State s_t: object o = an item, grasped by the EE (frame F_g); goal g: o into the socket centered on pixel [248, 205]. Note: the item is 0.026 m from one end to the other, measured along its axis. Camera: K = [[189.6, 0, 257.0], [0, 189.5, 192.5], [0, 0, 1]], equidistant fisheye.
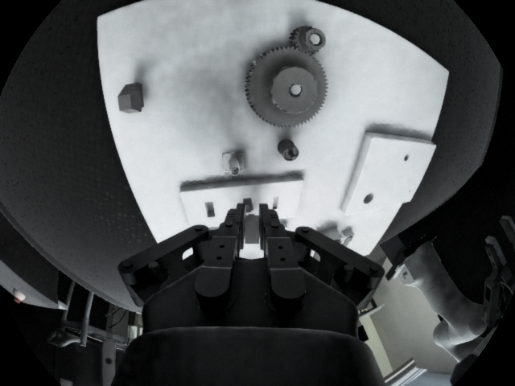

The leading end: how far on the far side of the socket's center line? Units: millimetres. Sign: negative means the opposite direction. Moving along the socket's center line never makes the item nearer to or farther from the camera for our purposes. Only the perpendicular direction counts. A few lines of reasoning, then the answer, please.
Leading end at x=252, y=222, socket at x=248, y=205
Gap along the axis ≈ 11.0 mm
Pushed straight in, it lands at x=250, y=214
Its miss has a component of 9.1 px to the far side
Scale that way ≈ 0.73 px/mm
Offset = 9.1 / 0.73 = 12.5 mm
So: 12.5
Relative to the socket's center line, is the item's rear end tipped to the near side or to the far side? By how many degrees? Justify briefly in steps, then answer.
If it were straight, the item would be seen about 48° from end-on
It's seen about 20° from end-on
Its rear end leans 48 - 20 = 28° to the near side, so its leading end points to the far side
So: Near side, 28°
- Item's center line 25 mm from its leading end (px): x=252, y=232
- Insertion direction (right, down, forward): [-0.19, -0.61, 0.77]
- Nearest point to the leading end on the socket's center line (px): x=250, y=213
